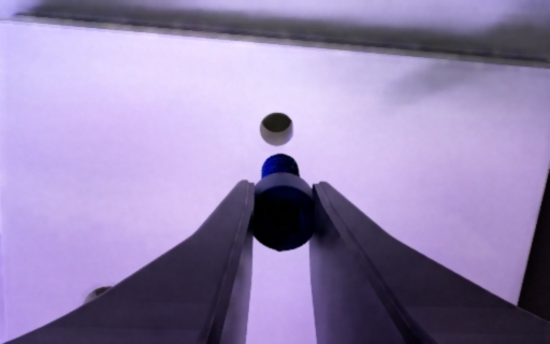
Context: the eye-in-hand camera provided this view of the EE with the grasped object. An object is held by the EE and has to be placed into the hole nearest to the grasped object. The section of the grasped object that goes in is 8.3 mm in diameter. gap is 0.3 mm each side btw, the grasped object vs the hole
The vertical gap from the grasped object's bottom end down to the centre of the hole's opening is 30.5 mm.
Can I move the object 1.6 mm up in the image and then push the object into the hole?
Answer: Yes. It's already straight, so go ahead.
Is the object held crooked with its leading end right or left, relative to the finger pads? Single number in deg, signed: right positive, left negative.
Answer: 1
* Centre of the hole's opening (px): (277, 129)
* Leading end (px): (280, 170)
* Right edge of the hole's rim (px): (294, 129)
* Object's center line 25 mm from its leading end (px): (281, 213)
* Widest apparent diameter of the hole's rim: 34 px
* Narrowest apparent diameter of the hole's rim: 32 px
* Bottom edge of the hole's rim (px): (277, 145)
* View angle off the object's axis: 18°
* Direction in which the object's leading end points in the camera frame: [0.00, -0.32, 0.95]
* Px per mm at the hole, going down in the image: 3.7
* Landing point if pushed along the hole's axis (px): (278, 135)
